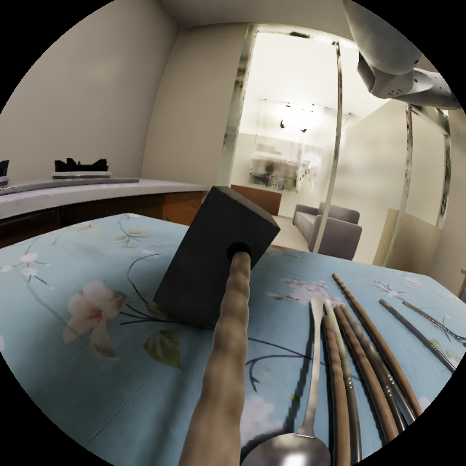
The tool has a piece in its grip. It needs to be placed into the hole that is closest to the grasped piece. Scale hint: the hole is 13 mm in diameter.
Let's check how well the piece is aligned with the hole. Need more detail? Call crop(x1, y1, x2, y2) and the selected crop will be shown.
crop(200, 210, 300, 310)
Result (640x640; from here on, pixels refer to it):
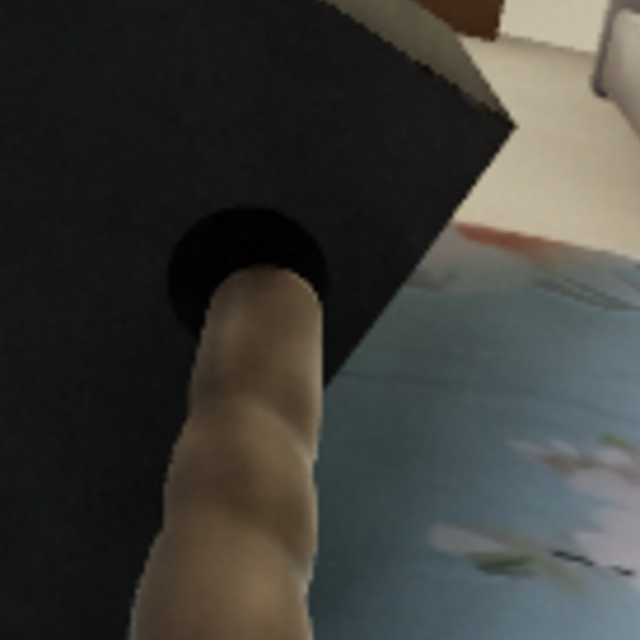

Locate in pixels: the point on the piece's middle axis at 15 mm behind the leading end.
[251, 415]

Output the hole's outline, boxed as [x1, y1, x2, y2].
[166, 206, 330, 357]

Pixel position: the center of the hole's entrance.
[248, 283]

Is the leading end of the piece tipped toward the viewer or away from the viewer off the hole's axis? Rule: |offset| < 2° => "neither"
neither

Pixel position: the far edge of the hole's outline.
[235, 356]

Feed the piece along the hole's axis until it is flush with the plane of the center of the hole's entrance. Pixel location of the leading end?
[274, 255]

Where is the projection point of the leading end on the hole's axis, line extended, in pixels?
[235, 344]

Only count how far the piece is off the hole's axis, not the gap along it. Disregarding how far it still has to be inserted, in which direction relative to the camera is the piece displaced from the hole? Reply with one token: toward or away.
toward

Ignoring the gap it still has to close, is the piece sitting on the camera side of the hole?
Yes

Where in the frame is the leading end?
[265, 313]

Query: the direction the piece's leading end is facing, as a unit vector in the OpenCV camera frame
[0.10, -0.26, 0.96]

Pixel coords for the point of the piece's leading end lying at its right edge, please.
[321, 322]

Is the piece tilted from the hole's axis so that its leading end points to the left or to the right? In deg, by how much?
0°

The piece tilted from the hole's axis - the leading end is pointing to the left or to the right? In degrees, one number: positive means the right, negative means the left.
0
